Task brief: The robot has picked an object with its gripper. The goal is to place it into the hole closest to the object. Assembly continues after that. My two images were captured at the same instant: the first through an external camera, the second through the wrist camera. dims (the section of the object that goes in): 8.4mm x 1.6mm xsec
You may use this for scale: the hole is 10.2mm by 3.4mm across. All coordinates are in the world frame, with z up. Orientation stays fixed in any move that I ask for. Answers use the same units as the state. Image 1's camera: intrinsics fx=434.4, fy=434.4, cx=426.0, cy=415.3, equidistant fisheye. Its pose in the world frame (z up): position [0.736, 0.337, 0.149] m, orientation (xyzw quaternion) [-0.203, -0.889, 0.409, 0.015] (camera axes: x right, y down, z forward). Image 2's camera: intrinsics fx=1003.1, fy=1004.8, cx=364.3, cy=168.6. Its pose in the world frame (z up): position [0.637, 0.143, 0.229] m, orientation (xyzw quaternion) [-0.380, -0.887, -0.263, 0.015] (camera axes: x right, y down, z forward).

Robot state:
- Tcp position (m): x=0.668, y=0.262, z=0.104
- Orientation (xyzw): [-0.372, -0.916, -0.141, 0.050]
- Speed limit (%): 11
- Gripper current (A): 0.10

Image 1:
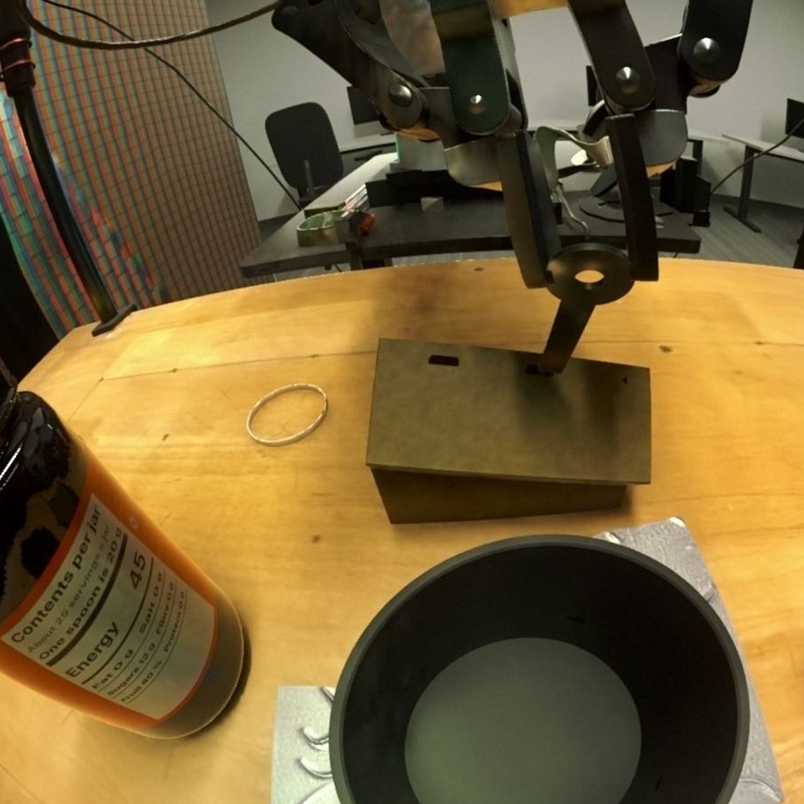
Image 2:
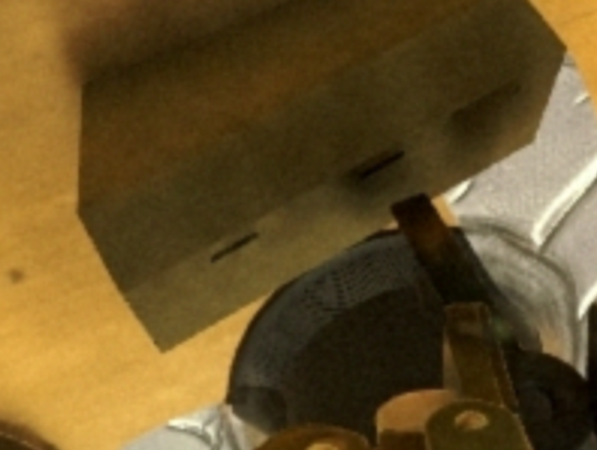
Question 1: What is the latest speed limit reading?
11%
